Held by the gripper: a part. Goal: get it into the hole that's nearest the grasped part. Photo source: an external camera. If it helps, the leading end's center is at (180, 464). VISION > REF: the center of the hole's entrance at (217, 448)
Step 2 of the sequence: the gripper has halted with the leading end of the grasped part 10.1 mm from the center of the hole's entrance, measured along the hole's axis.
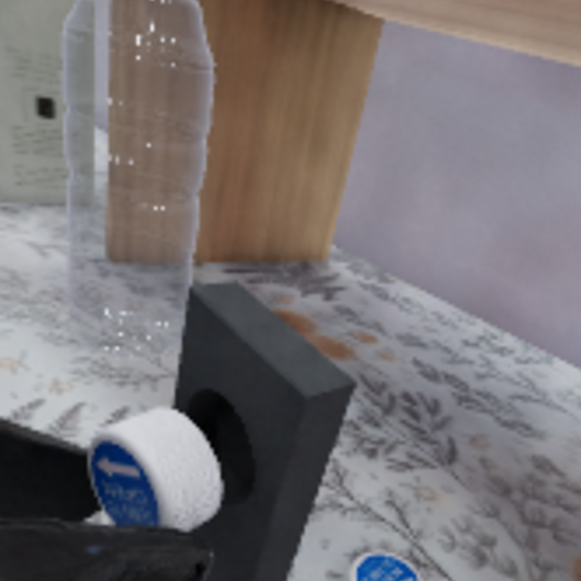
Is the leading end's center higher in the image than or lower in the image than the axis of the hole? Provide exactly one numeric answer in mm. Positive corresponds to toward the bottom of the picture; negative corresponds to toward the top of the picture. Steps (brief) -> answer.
Leading end at (180, 464), hole at (217, 448)
Gap along the axis ≈ 10.1 mm
Pushed straight in, it lands at (216, 452)
Its miss has a component of 3.4 px toward the bottom of the picture
Scale that way ≈ 3.87 px/mm
Offset = 3.4 / 3.87 = 0.9 mm
Answer: +0.9
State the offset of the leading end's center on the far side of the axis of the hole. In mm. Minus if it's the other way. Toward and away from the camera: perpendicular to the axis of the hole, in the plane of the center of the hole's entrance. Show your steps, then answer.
Leading end at (180, 464), hole at (217, 448)
Gap along the axis ≈ 10.1 mm
Pushed straight in, it lands at (216, 452)
Its miss has a component of 3.0 px further from the camera
Scale that way ≈ 1.89 px/mm
Offset = 3.0 / 1.89 = 1.6 mm
Answer: +1.6
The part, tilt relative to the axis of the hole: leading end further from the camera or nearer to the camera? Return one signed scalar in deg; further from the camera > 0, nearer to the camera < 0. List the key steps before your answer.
Leading end at (180, 464)
10 mm back along its center line: (145, 481)
If it were straight, that would be at (141, 477)
The difference has a component of 2.0 px nearer to the camera
At about 1.65 px/mm, that's 2.0 / 1.65 = 1.2 mm
Its rear end leans asin(1.2 / 10) = 7° that way, so its leading end points further from the camera
Answer: +7
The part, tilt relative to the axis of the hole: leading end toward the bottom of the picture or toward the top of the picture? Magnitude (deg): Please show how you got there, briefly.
Leading end at (180, 464)
10 mm back along its center line: (145, 481)
If it were straight, that would be at (141, 477)
The difference has a component of 5.1 px toward the bottom of the picture
At about 4.29 px/mm, that's 5.1 / 4.29 = 1.2 mm
Its rear end leans asin(1.2 / 10) = 7° that way, so its leading end points toward the top of the picture
Answer: Up, 7°
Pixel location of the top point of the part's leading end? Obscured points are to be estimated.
(155, 408)
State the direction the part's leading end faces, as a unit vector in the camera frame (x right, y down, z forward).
[0.56, -0.30, 0.77]
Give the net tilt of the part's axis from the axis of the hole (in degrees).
10°
